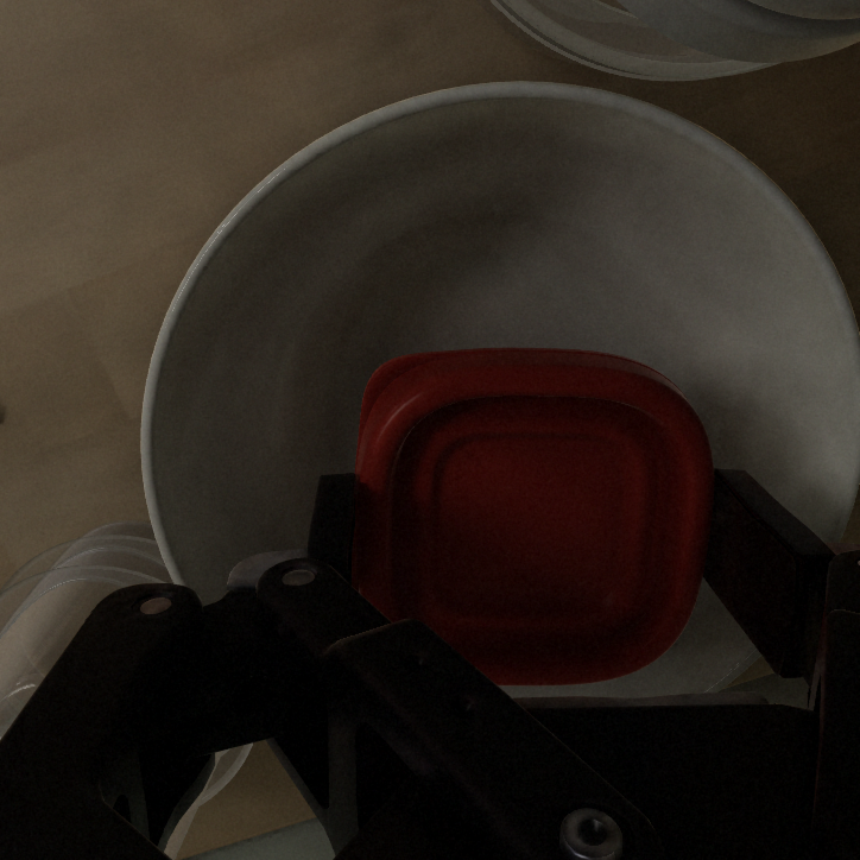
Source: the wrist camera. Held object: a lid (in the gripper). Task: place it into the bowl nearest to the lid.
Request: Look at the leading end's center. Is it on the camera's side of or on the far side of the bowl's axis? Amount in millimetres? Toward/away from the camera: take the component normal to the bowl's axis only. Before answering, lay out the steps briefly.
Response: Leading end at (520, 507), bowl at (505, 471)
Gap along the axis ≈ 2.9 mm
Pushed straight in, it lands at (518, 501)
Its miss has a component of 32.7 px away from the camera
Scale that way ≈ 4.59 px/mm
Offset = 32.7 / 4.59 = 7.1 mm
Answer: Far side, 7.1 mm
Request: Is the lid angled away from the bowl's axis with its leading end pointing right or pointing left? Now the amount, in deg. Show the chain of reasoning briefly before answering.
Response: Leading end at (520, 507)
10 mm back along its center line: (528, 530)
If it were straight, that would be at (527, 529)
The difference has a component of 0.8 px right
At about 5.36 px/mm, that's 0.8 / 5.36 = 0.1 mm
Its back end leans asin(0.1 / 10) = 1° that way, so its leading end points left
Answer: Left, 1°
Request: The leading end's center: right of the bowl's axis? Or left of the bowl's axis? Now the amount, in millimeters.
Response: Right, 0.4 mm
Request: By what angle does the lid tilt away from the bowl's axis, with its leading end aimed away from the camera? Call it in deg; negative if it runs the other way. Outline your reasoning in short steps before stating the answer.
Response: If it were straight, the lid would be seen about 25° from end-on
It's seen about 27° from end-on
Its back end leans 27 - 25 = 2° away from the camera, so its leading end points towards the camera
Answer: -2
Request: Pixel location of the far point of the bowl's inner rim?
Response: (601, 747)
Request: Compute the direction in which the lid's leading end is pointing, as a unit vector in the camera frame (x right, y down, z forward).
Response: [-0.03, -0.31, 0.95]
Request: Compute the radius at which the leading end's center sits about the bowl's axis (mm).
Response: 7.1 mm
